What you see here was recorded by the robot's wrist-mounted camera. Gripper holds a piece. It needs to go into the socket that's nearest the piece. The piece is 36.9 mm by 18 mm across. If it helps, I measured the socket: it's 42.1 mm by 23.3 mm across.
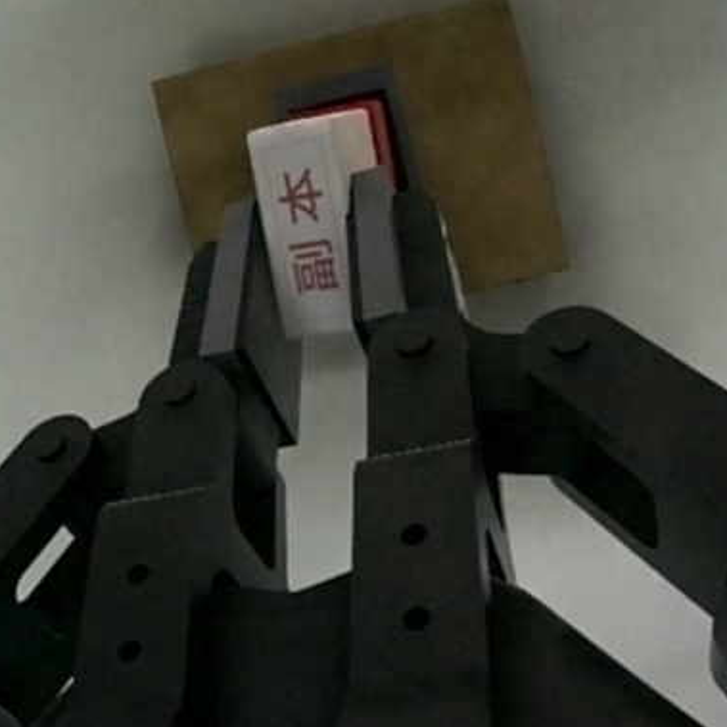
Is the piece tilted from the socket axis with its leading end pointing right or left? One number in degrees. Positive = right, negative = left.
2
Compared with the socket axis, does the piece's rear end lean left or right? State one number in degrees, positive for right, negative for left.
-2
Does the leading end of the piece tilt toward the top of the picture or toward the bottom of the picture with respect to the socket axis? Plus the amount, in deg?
0°
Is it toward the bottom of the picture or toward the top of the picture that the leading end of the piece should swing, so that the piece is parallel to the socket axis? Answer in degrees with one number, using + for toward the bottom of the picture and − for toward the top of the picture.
0
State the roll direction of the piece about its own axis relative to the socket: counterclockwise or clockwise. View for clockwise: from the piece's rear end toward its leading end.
clockwise
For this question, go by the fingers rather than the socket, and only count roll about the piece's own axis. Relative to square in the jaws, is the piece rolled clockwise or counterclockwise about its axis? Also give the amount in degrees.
5° clockwise
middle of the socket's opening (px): (357, 188)
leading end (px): (355, 189)
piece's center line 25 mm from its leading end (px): (340, 202)
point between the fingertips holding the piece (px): (323, 253)
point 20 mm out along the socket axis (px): (349, 197)
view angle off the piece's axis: 9°
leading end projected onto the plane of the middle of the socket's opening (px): (357, 187)
